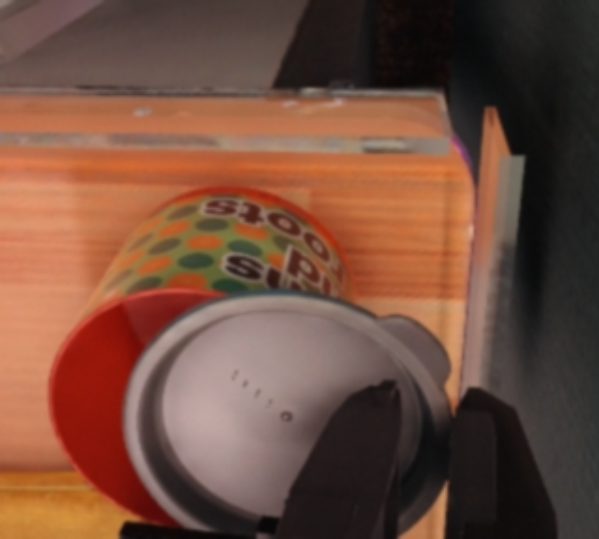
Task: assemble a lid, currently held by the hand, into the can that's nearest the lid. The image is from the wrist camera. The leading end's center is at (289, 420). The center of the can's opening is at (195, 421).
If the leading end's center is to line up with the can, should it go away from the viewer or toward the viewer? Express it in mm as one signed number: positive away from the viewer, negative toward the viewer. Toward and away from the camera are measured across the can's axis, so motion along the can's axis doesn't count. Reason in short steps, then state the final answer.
Leading end at (289, 420), can at (195, 421)
Gap along the axis ≈ 1.4 mm
Pushed straight in, it lands at (289, 416)
Its miss has a component of 28.3 px toward the viewer
Scale that way ≈ 3.85 px/mm
Offset = 28.3 / 3.85 = 7.4 mm
Answer: 7.4
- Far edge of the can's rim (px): (171, 527)
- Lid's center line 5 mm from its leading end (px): (286, 435)
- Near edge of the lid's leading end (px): (322, 305)
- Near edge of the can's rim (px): (223, 297)
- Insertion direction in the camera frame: [0.11, -0.46, 0.88]
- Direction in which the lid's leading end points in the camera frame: [0.11, -0.45, 0.89]
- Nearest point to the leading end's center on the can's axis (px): (194, 425)
